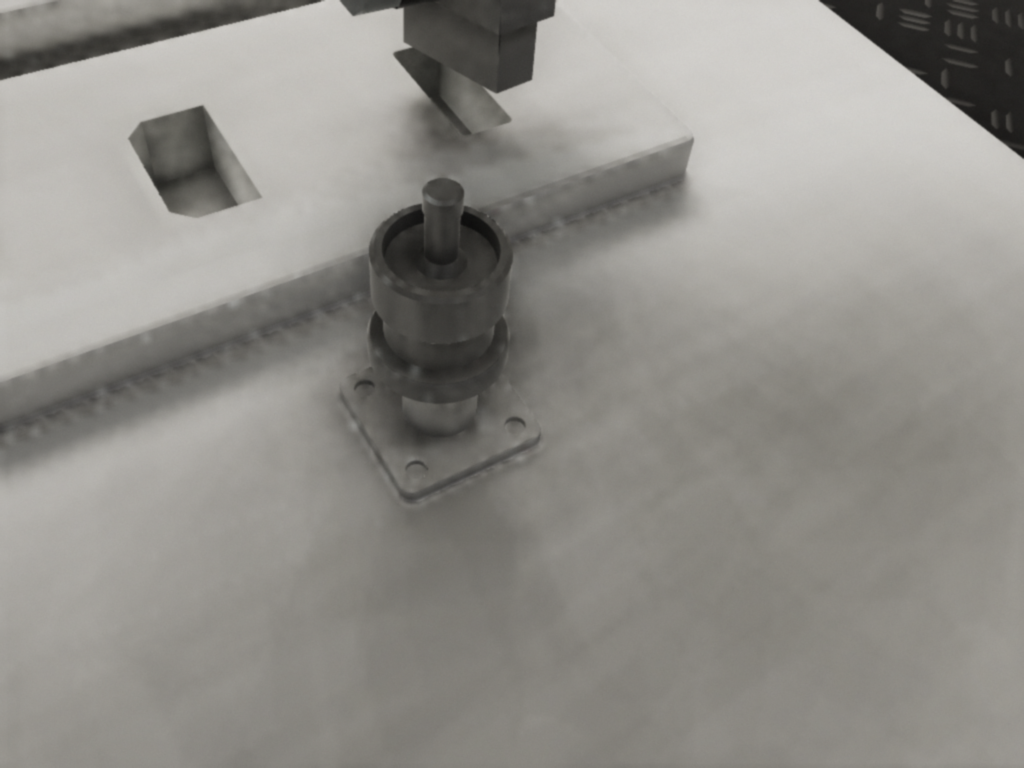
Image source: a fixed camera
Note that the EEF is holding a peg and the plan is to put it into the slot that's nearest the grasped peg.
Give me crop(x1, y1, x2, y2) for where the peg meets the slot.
crop(330, 0, 620, 290)
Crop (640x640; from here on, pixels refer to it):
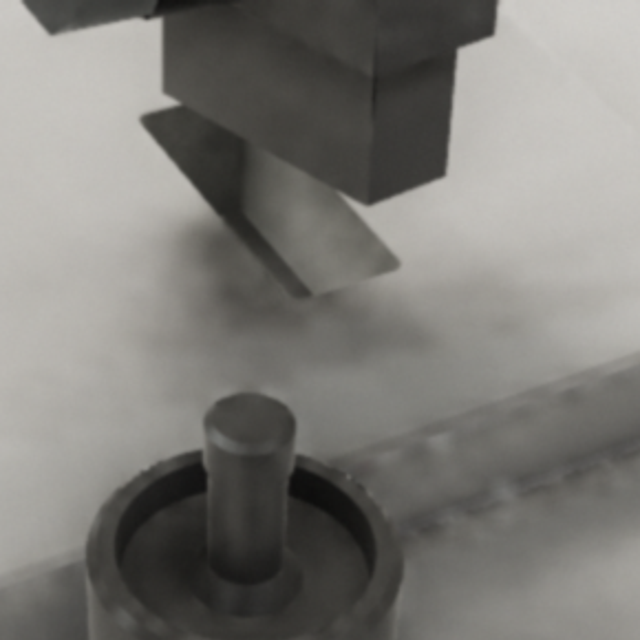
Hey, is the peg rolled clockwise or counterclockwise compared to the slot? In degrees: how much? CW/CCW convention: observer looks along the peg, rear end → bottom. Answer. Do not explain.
12.6 deg counterclockwise
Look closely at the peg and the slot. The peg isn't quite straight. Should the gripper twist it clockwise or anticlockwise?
clockwise
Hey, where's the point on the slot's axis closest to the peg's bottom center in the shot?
(270, 92)
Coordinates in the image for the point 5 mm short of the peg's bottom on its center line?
(304, 51)
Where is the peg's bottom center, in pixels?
(301, 133)
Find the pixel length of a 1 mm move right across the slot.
15.9
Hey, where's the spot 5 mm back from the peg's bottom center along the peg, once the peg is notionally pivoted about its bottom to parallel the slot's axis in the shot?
(304, 58)
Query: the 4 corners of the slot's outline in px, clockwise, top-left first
(136, 115), (244, 86), (405, 265), (292, 301)
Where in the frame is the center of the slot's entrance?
(267, 188)
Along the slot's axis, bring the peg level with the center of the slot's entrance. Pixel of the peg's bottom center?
(296, 229)
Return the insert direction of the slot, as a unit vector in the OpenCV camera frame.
[-0.08, 0.61, 0.79]
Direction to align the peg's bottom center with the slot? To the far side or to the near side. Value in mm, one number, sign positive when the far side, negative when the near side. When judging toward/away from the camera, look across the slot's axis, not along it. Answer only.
4
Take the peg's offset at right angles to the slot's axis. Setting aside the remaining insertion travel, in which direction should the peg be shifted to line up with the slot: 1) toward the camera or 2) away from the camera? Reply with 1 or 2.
2
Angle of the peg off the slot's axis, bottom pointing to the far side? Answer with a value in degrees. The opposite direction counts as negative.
-9.1
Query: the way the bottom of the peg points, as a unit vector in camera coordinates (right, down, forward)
[-0.07, 0.73, 0.68]
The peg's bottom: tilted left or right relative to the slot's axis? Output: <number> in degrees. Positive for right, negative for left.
0.3
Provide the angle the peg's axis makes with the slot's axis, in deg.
9.1
